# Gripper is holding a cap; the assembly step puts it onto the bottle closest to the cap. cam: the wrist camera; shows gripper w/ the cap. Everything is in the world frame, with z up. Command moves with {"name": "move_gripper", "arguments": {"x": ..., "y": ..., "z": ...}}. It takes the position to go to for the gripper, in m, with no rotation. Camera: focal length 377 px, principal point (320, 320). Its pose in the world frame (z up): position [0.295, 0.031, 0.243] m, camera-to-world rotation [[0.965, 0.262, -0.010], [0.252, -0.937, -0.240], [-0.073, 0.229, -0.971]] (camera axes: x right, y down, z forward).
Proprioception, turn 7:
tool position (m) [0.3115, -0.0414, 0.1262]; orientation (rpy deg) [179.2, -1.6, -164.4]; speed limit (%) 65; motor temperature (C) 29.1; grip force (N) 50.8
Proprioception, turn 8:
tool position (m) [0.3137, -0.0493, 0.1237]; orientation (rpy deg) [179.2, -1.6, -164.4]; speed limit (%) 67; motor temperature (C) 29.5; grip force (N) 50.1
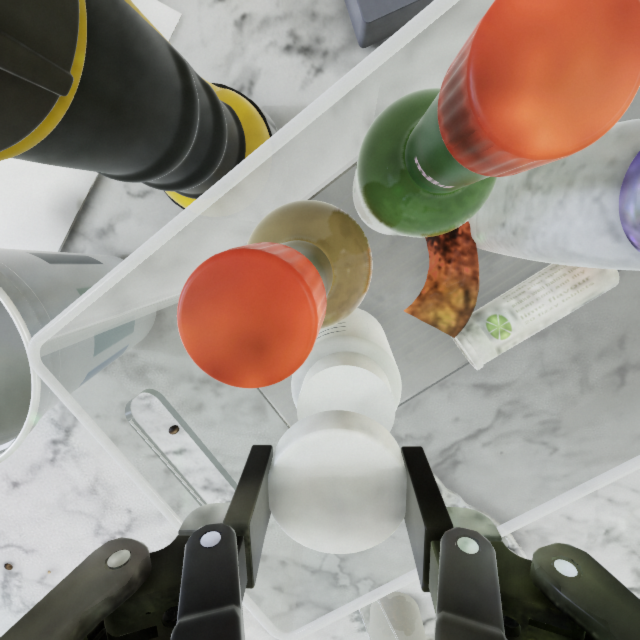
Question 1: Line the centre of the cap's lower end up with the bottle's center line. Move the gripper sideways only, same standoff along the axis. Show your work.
Now at [0.3137, -0.0493, 0.1237]
Move by [-0.0001, 0.0105, 0.0000]
x: 0.3137 - 0.0001 = 0.3136
y: -0.0493 + 0.0105 = -0.0388
z: 0.1237 + 0.0000 = 0.1237
Final answer: {"name": "move_gripper", "arguments": {"x": 0.3136, "y": -0.0388, "z": 0.1237}}

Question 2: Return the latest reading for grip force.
50.1 N

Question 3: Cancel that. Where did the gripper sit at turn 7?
[0.3115, -0.0414, 0.1262]
